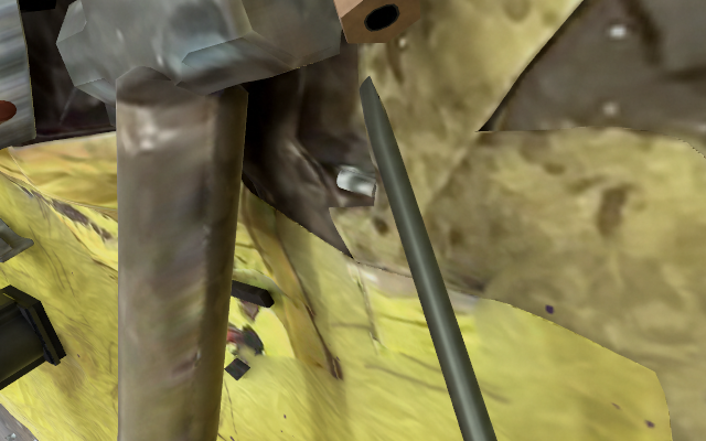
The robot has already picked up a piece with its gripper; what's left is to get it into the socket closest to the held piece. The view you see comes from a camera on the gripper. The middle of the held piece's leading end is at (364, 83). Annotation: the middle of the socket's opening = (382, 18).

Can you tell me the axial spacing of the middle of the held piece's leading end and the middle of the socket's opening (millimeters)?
6.1 mm

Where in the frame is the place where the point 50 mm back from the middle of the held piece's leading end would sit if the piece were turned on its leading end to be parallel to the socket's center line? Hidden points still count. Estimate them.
(448, 334)

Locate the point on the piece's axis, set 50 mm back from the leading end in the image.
(445, 330)

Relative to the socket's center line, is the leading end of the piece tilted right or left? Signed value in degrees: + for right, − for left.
0

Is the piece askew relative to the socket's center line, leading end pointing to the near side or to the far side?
far side

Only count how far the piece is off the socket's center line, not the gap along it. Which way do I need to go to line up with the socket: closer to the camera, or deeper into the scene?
Closer to the camera.

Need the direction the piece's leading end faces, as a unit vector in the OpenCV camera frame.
[-0.25, -0.88, 0.40]

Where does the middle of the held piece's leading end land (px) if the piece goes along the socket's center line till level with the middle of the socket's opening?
(355, 56)
